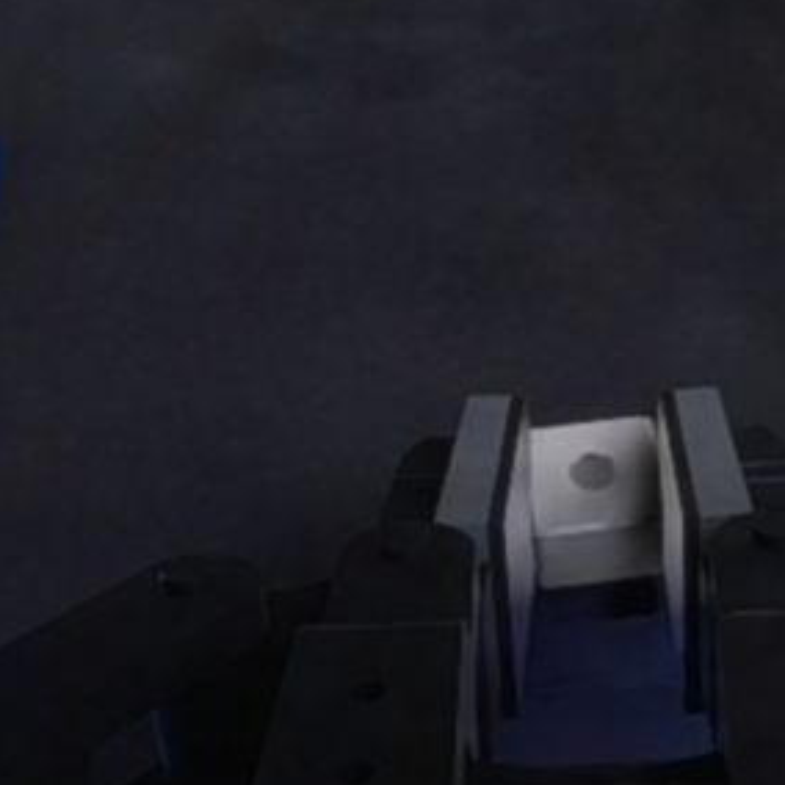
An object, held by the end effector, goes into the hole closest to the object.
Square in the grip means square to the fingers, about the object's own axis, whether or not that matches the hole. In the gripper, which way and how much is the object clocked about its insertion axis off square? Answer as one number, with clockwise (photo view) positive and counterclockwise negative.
-6°
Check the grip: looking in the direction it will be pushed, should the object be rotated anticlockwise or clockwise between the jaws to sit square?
It should be rotated clockwise between the jaws.
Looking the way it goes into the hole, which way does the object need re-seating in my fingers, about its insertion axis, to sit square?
Clockwise
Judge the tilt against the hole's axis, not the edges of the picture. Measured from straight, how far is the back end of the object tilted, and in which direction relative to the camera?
8°, away from the camera
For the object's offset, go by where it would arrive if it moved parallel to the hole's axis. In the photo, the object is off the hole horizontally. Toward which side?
The right side
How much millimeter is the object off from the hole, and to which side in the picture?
1.5 mm to the right
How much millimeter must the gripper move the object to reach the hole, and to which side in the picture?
1.5 mm to the left
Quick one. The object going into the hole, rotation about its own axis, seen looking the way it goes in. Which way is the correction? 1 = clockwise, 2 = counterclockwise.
1
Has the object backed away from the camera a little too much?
Yes
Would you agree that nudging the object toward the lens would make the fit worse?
No
